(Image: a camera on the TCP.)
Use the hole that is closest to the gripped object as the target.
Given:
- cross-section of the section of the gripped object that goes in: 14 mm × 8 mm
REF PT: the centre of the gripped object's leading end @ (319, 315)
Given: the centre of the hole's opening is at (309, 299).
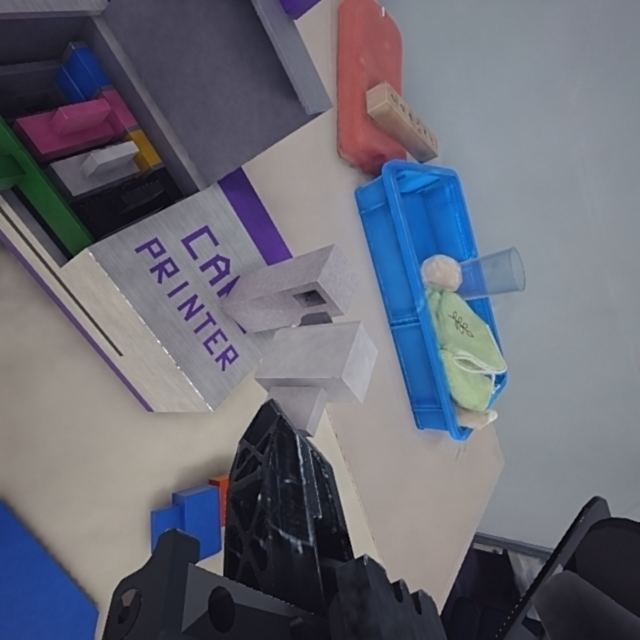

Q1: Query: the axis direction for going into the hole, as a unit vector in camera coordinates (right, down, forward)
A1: [0.34, -0.75, 0.56]

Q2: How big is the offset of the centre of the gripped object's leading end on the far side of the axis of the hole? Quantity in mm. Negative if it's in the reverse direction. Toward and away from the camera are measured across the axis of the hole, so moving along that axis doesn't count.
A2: -5.0

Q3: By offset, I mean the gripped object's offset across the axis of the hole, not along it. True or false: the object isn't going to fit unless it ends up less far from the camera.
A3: False

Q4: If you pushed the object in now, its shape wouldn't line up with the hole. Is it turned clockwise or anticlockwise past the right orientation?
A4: It's turned clockwise past it.

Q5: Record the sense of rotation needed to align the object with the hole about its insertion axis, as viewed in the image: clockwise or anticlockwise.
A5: anticlockwise

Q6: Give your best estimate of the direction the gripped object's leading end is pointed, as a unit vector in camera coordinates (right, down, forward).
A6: [0.32, -0.75, 0.57]

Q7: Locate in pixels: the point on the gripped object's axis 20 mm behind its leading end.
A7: (305, 349)

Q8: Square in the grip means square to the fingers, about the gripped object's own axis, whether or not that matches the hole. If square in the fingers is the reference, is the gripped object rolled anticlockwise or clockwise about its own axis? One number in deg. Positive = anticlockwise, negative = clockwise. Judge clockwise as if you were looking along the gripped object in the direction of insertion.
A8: -5

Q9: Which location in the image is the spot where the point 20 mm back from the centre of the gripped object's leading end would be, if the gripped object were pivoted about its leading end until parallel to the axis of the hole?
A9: (304, 349)

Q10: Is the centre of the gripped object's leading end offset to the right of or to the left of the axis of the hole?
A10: right

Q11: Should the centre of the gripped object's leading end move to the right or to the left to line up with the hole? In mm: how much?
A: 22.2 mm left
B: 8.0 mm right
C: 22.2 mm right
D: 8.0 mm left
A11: D
